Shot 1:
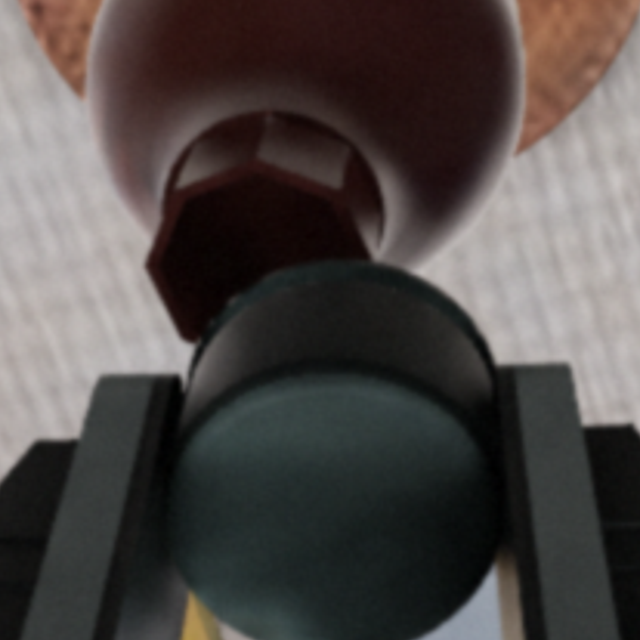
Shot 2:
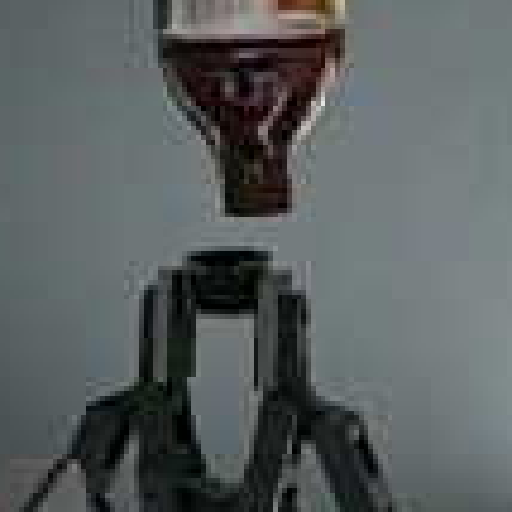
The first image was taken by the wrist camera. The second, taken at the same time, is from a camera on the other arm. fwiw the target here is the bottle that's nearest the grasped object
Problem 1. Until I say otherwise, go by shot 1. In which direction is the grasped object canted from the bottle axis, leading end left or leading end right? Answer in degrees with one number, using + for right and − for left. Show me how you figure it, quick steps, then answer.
Leading end at (343, 400)
10 mm back along its center line: (337, 465)
If it were straight, that would be at (336, 464)
The difference has a component of 1.8 px right
At about 11.4 px/mm, that's 1.8 / 11.4 = 0.2 mm
Its tail end leans asin(0.2 / 10) = 1° that way, so its leading end points left
=> -1
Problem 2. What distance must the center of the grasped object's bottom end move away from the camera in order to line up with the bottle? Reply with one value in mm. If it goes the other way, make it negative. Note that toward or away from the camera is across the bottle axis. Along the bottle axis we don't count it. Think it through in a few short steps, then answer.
Shot 1: leading end at (343, 400), bottle at (259, 265)
Shot 2: leading end at (226, 257), bottle at (257, 210)
Let g be the gap along the axis, d the offset away from shot 1's camera, and s the offset to the right in shot 1
s ≈ 10.6 mm
In shot 1 it looks 10.1 mm out along the axis: 0.46 g + 0.88 d - 0.07 s = 10.1
In shot 2 it looks 14.7 mm out along the axis: 0.98 g + 0.19 d - 0.02 s = 14.7
Solving: g = 14.3 mm, d = 4.9 mm
=> -4.9
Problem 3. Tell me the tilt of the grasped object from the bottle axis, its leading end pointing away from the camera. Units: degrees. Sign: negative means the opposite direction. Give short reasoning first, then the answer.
If it were straight, the grasped object would be seen about 32° from end-on
It's seen about 33° from end-on
Its tail end leans 33 - 32 = 1° away from the camera, so its leading end points towards the camera
=> -1
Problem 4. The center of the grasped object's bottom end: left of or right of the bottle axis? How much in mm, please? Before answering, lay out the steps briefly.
Leading end at (343, 400), bottle at (259, 265)
Gap along the axis ≈ 14.3 mm
Pushed straight on, it lands at (352, 325)
Its miss has a component of 102.3 px right
Scale that way ≈ 9.63 px/mm
Offset = 102.3 / 9.63 = 10.6 mm
=> right, 10.6 mm
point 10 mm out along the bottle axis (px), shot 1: (246, 313)
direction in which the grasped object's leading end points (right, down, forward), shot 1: [-0.01, -0.27, 0.96]
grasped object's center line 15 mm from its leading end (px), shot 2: (228, 300)
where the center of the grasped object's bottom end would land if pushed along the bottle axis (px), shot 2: (223, 214)
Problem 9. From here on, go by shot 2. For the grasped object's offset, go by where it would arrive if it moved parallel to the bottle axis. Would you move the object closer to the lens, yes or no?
No
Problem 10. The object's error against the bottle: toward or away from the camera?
Toward
